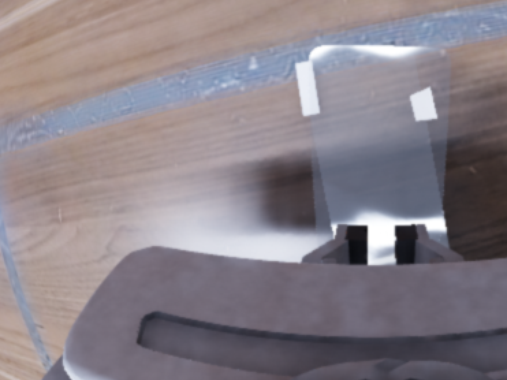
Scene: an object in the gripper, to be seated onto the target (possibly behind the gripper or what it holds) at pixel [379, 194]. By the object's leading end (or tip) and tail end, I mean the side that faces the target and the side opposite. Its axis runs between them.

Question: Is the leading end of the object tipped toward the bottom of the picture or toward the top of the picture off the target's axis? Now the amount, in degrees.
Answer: 16° up

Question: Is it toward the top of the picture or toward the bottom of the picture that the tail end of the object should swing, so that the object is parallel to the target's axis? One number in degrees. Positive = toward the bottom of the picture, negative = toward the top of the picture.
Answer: -16

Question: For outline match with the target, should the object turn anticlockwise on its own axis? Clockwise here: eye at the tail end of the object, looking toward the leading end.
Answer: yes

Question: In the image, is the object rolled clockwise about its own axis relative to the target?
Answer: yes

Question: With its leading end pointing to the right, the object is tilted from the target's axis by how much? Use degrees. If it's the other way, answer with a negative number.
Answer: 0

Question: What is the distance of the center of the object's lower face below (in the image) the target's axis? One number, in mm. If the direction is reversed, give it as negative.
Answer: +3.6

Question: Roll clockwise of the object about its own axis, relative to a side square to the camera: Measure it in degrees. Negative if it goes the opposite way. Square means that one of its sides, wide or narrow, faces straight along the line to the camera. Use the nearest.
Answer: +1
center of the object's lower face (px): (378, 210)
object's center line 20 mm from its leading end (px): (378, 232)

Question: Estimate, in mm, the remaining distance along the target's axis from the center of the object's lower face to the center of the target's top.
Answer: Can't tell exactly when looking along the axis: about 12 to 33 mm. A side view would settle it.
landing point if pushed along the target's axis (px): (378, 201)
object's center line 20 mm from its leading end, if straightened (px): (378, 220)
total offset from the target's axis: 3.6 mm
